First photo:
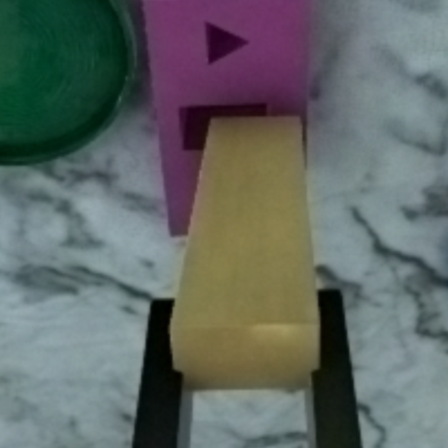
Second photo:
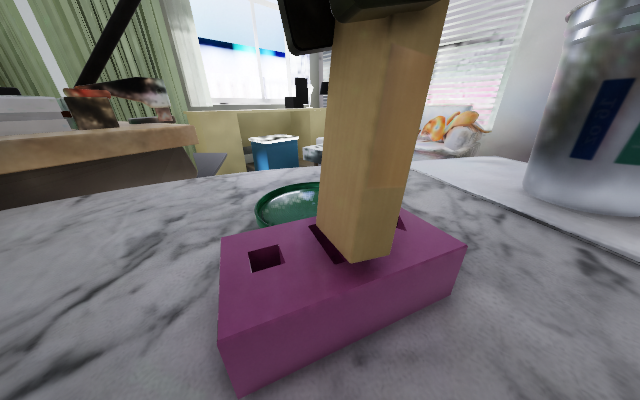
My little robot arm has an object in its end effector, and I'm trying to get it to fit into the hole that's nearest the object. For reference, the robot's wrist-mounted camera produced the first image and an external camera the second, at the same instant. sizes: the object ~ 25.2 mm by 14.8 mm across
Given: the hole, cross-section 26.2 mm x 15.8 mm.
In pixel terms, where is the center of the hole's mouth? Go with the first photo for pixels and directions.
[225, 127]
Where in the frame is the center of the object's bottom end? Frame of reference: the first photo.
[256, 138]
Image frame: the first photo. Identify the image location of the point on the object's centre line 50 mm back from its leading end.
[250, 260]
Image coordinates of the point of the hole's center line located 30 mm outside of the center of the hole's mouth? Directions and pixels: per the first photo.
[223, 200]
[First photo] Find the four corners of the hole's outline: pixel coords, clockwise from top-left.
[178, 106], [270, 103], [270, 147], [182, 150]
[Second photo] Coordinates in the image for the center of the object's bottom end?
[348, 238]
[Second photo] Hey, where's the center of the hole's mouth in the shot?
[337, 237]
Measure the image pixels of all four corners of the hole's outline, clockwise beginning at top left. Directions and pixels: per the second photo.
[307, 225], [339, 218], [374, 252], [334, 265]
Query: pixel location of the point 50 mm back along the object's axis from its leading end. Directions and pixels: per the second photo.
[374, 74]
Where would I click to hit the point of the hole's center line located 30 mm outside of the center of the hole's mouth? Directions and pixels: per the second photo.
[339, 163]
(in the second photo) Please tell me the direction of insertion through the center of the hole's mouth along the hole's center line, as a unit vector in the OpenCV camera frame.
[0.02, 0.91, 0.42]
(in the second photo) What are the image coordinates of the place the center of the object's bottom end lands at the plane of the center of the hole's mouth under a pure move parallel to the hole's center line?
[348, 251]
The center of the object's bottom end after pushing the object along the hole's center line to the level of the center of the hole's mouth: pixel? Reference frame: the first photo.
[255, 127]
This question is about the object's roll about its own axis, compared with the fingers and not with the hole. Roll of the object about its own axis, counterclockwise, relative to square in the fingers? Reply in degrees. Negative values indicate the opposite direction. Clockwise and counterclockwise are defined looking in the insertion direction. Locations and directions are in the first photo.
+1.4
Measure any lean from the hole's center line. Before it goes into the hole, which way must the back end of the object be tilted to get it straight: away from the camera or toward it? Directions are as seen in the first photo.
The back end must be tilted 7.8° away from the camera.
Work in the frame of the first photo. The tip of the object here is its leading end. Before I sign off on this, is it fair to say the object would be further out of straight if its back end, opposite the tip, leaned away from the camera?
No
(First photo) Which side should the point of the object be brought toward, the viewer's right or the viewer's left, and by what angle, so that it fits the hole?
The viewer's left, 3.1°
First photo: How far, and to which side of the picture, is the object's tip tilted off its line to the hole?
3.1° to the right
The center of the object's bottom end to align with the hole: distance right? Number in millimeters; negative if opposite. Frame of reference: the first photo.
-8.9
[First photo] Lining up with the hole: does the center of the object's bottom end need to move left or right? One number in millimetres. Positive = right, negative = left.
-8.9
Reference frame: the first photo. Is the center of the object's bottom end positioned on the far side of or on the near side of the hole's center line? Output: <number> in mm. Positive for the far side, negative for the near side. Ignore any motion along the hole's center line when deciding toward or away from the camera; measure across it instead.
+0.3
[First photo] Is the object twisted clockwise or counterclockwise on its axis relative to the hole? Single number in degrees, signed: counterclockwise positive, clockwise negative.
+0.9
